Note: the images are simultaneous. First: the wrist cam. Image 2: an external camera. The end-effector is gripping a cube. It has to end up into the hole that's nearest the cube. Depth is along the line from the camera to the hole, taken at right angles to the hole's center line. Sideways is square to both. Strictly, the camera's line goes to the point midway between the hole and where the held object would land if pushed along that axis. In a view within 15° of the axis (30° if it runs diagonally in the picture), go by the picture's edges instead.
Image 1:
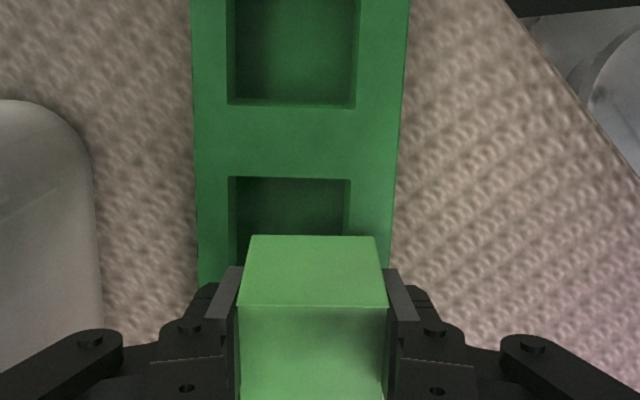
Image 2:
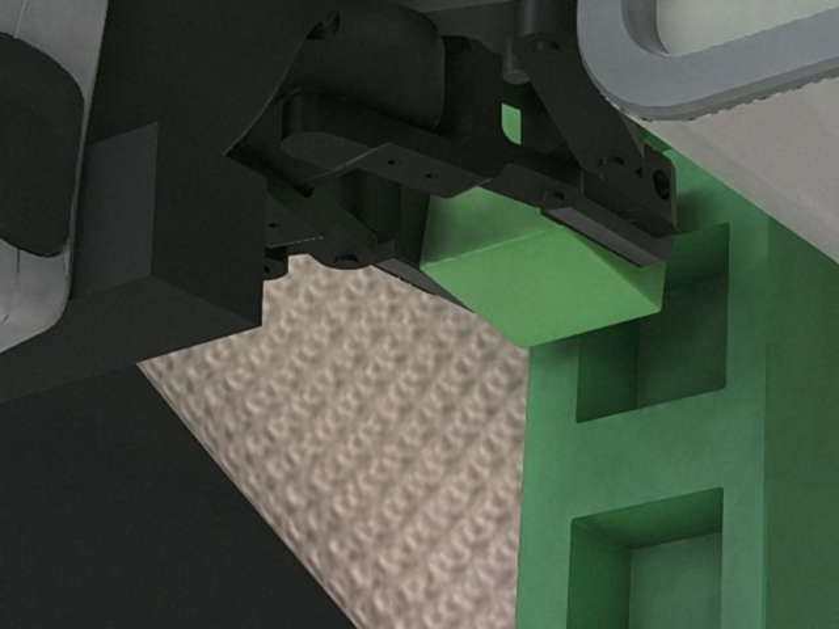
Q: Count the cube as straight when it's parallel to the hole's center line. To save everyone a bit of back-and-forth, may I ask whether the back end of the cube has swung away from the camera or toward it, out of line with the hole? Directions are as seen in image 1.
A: Away
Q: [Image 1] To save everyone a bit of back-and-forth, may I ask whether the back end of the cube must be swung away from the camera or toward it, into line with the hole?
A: Toward
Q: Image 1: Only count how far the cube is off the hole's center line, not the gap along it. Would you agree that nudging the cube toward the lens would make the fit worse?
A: No
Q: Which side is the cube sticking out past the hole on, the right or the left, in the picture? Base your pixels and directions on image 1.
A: right
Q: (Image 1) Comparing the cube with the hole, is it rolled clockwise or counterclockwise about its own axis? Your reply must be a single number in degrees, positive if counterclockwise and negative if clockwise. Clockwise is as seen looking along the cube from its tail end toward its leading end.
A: 1.1
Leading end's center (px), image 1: [312, 286]
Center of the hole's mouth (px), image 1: [288, 235]
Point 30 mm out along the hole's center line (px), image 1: [285, 275]
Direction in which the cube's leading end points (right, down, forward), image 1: [-0.01, -0.41, 0.91]
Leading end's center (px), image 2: [598, 259]
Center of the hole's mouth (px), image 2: [652, 323]
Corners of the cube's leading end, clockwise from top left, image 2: [538, 208], [677, 166], [662, 312], [519, 351]
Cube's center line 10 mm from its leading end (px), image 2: [571, 235]
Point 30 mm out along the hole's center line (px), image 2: [567, 270]
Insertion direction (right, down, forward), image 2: [0.63, 0.36, 0.69]
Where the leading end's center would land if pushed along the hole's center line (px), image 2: [623, 275]
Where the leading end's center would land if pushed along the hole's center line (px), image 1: [311, 274]
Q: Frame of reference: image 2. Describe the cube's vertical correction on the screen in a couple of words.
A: Move it down
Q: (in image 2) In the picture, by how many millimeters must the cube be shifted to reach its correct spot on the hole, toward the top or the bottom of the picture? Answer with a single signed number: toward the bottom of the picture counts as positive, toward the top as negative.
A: +5.4 mm
